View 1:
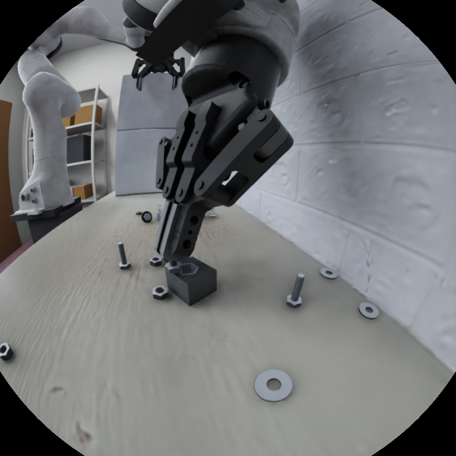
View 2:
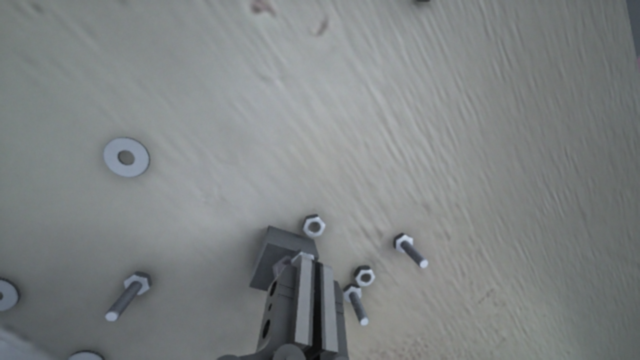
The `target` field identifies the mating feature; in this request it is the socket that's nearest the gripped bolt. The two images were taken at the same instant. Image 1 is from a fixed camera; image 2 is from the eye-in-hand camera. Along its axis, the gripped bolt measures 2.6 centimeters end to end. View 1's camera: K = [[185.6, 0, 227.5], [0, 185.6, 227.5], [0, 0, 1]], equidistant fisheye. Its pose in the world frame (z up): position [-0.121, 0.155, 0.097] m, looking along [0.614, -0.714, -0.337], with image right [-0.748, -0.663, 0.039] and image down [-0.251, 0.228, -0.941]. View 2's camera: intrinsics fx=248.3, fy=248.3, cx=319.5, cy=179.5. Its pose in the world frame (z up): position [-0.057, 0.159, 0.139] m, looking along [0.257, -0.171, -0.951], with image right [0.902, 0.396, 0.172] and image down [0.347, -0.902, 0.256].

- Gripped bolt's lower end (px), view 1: x=174, y=269
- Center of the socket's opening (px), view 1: x=187, y=268
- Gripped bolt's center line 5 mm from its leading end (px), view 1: x=173, y=263
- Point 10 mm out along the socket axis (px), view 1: x=186, y=257
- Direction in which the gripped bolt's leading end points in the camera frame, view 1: [-0.02, 0.95, 0.32]
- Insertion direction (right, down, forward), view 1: [-0.04, 0.94, 0.34]
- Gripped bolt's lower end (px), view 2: x=302, y=258
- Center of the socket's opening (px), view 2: x=288, y=270
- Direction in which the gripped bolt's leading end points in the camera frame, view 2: [-0.20, -0.26, 0.94]
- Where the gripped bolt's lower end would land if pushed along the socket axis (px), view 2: x=301, y=257
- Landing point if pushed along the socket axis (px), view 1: x=174, y=271

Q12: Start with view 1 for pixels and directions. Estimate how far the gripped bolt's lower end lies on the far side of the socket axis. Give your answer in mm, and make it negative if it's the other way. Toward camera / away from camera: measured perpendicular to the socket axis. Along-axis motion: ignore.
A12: -2.3

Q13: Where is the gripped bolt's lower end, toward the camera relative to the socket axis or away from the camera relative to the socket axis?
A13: Toward

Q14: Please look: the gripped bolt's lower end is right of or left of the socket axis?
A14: Left
